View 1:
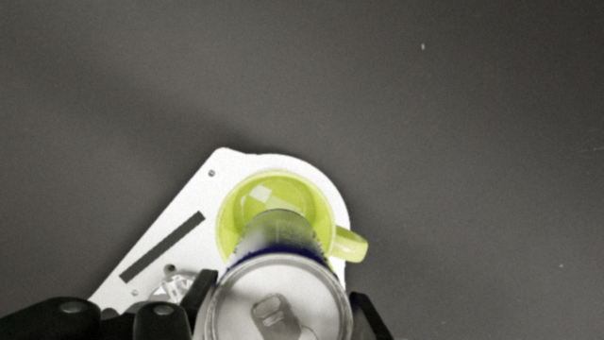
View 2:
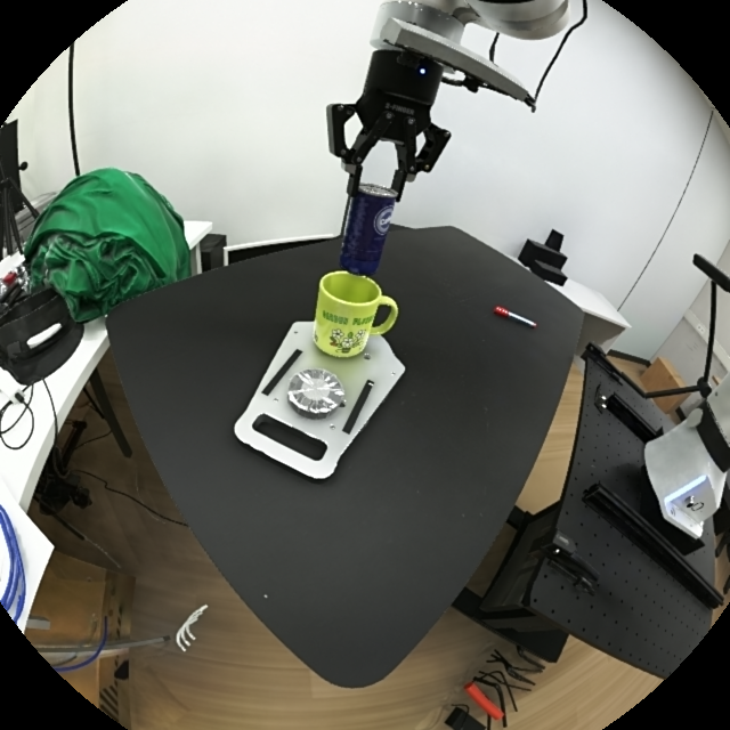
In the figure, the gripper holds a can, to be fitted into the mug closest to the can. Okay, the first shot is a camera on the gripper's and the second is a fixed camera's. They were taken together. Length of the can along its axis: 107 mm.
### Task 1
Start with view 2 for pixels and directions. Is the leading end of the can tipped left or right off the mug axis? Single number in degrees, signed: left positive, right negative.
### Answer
-1

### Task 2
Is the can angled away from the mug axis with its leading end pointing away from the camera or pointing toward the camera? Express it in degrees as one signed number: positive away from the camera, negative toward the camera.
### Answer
1

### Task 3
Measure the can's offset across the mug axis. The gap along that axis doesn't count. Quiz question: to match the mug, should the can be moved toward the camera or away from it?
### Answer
Away from it

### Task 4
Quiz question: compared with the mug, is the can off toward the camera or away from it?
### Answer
Toward it

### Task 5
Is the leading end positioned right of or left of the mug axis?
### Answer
Right
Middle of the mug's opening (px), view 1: (276, 231)
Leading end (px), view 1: (278, 248)
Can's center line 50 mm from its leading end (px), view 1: (278, 274)
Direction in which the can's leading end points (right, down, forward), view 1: [-0.06, -0.04, 1.00]
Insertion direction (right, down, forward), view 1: [-0.09, -0.05, 1.00]
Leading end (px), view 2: (358, 266)
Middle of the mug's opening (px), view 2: (351, 286)
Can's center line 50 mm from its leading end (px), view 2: (366, 231)
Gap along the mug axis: 33 mm
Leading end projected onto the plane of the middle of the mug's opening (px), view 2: (353, 288)
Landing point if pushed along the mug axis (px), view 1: (277, 236)
